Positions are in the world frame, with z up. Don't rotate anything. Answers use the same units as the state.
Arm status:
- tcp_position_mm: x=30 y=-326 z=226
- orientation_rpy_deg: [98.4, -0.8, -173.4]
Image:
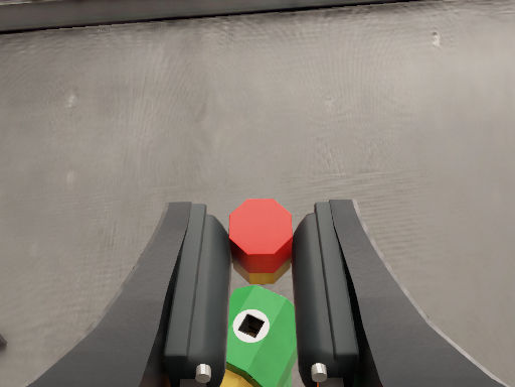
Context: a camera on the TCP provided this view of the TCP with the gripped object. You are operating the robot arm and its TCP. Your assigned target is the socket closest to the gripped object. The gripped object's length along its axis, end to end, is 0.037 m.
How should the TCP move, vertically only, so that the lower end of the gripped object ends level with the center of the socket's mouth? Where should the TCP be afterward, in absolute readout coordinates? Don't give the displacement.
x=30 y=-326 z=196

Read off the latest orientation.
[98.4, -0.8, -173.4]

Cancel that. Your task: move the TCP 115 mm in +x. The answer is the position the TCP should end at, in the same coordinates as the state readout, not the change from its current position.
x=145 y=-326 z=226
